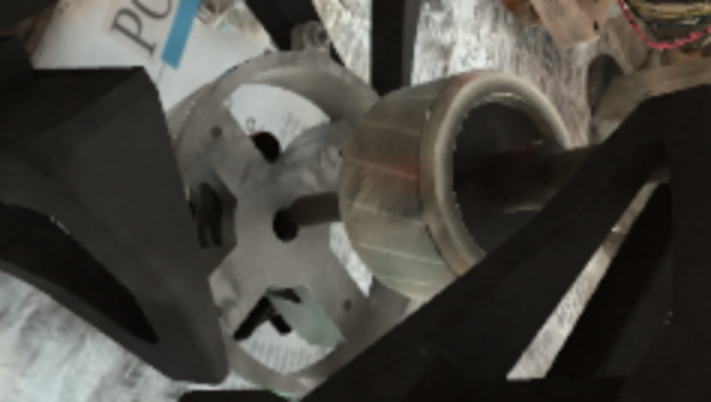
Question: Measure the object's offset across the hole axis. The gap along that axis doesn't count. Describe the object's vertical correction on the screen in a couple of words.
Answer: Move it down

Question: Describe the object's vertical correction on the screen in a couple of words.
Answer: Move it down

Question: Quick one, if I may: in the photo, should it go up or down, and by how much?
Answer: Down, 2.5 mm

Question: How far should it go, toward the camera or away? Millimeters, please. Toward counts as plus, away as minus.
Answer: +4.5 mm

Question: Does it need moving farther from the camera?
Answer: No.

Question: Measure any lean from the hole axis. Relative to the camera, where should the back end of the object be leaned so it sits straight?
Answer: Away from the camera

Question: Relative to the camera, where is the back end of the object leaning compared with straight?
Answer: Toward the camera

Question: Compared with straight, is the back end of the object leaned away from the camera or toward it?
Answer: Toward the camera
